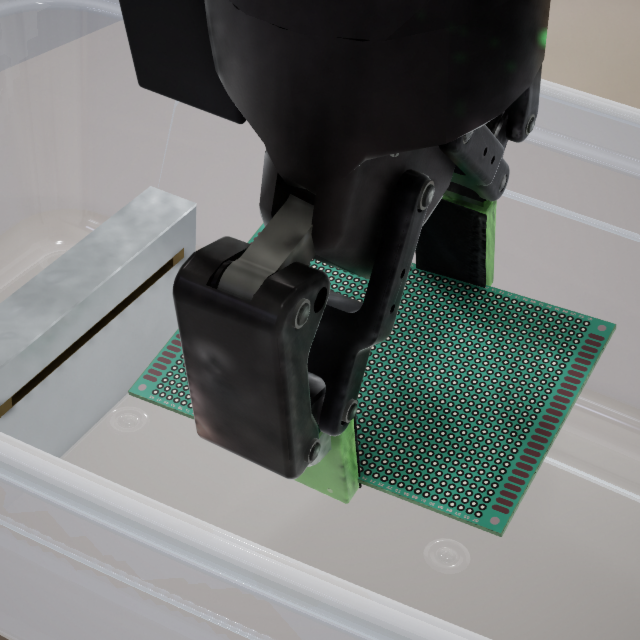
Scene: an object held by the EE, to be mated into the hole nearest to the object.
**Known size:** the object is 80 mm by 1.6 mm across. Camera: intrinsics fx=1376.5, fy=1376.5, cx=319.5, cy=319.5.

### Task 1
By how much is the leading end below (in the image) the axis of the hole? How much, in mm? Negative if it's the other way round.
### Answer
-19.1
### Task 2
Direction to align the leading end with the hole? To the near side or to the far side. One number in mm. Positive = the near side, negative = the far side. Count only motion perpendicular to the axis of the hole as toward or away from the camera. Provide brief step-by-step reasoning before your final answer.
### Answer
Leading end at (200, 302), hole at (98, 326)
Gap along the axis ≈ 20.5 mm
Pushed straight in, it lands at (146, 280)
Its miss has a component of 26.0 px to the far side
Scale that way ≈ 1.52 px/mm
Offset = 26.0 / 1.52 = 17.1 mm
Answer: 17.1
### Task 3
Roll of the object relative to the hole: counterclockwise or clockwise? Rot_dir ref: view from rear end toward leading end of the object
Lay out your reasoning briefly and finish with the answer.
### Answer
Across its leading end, its midline runs from (128, 392) to (266, 220)
Matched to the hole, that would run from (123, 370) to (269, 242)
So it's rolled about 13° counterclockwise
Answer: Counterclockwise
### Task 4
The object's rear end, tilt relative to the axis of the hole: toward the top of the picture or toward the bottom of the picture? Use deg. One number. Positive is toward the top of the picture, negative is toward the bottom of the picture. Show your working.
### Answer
Leading end at (200, 302)
50 mm back along its center line: (340, 349)
If it were straight, that would be at (342, 359)
The difference has a component of 8.0 px toward the top of the picture
At about 3.36 px/mm, that's 8.0 / 3.36 = 2.4 mm
Its rear end leans asin(2.4 / 50) = 3° that way, so its leading end points toward the bottom of the picture
Answer: 3
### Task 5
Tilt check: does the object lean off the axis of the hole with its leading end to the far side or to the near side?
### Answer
Far side
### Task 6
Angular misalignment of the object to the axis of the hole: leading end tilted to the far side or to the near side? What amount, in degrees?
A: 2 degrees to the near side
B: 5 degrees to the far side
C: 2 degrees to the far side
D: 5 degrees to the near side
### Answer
B
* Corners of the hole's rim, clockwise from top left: (11, 397), (173, 257), (173, 266), (12, 406)
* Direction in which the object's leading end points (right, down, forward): [-0.86, -0.29, 0.42]
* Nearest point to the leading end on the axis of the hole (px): (154, 350)
